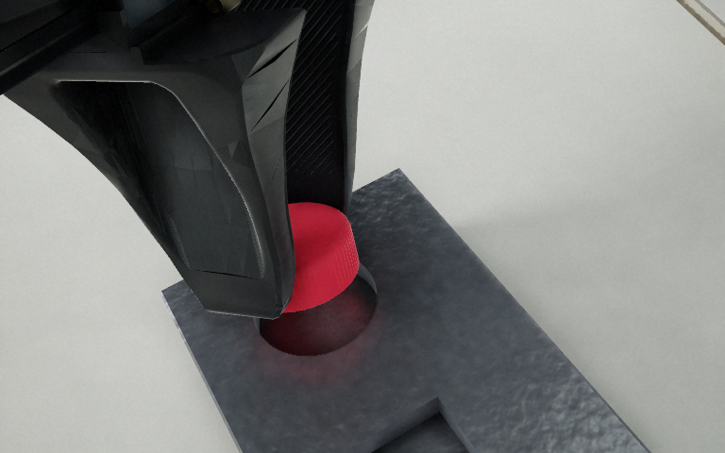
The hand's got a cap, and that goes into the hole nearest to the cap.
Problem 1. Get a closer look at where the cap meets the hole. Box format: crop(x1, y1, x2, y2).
crop(190, 153, 490, 453)
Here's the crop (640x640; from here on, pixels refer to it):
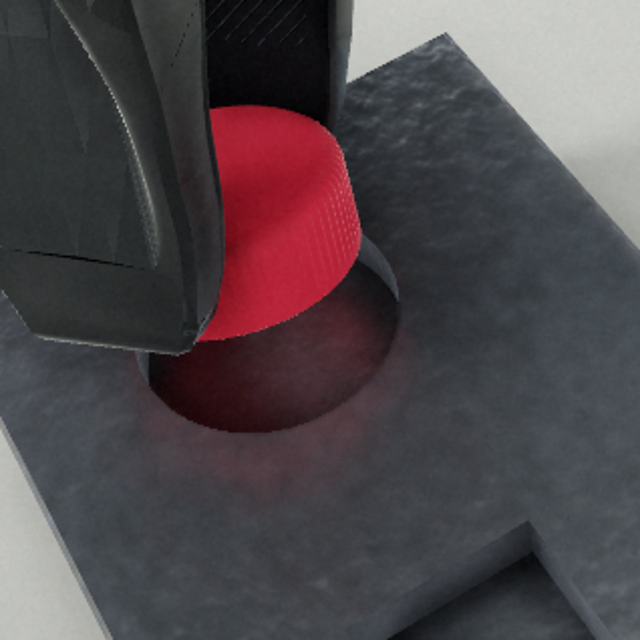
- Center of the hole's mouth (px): [265, 315]
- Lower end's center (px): [230, 256]
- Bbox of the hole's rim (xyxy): [134, 209, 399, 432]
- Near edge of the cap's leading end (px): [257, 332]
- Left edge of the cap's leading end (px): [101, 293]
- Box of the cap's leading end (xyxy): [101, 180, 360, 341]
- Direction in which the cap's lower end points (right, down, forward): [0.18, 0.82, 0.54]
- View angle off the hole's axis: 36°
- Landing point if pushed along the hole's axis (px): [241, 287]
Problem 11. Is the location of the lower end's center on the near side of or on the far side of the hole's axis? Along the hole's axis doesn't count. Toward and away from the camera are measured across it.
Far side
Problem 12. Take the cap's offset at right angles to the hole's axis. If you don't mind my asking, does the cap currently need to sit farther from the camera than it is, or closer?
closer
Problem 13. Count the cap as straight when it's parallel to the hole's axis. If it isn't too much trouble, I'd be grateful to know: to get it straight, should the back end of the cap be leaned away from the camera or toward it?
Toward
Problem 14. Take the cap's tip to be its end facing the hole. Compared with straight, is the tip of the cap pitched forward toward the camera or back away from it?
The tip is pitched forward toward the camera.
